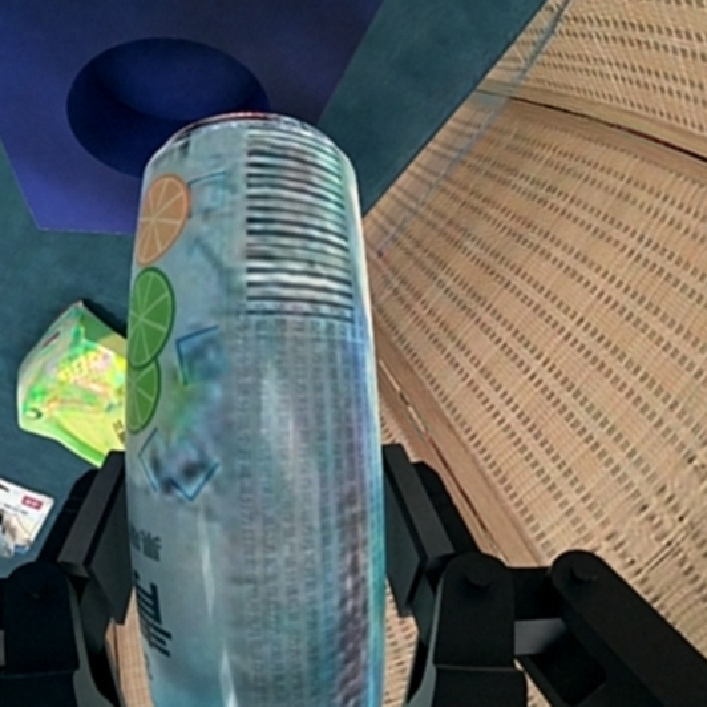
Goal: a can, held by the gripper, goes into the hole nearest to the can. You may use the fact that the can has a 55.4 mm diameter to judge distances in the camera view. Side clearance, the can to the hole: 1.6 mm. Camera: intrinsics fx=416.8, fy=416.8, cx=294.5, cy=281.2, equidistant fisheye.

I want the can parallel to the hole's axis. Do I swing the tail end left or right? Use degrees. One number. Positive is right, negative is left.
0
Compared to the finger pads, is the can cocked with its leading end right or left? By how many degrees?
0°
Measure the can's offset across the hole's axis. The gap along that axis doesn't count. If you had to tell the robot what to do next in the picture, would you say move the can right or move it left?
I'd say move it left.
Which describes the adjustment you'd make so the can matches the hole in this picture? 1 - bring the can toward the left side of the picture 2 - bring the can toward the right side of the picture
1
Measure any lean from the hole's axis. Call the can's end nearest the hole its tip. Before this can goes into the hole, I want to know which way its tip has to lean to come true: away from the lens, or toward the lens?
Away from the lens
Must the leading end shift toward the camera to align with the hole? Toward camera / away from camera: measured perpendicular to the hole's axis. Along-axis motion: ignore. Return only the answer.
Yes
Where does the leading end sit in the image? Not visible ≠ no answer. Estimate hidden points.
(249, 172)
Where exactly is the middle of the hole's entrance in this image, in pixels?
(166, 122)
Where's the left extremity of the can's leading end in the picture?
(156, 167)
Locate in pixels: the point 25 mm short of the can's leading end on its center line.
(249, 258)
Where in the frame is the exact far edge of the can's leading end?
(239, 215)
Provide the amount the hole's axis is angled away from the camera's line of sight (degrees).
46
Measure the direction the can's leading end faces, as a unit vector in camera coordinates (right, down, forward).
[-0.04, -0.95, 0.32]
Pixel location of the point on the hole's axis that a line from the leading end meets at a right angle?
(160, 163)
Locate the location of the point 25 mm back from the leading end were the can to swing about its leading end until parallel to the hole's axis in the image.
(250, 256)
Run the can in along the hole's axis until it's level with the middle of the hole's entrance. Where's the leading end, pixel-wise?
(249, 131)
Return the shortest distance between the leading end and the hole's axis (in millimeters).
24
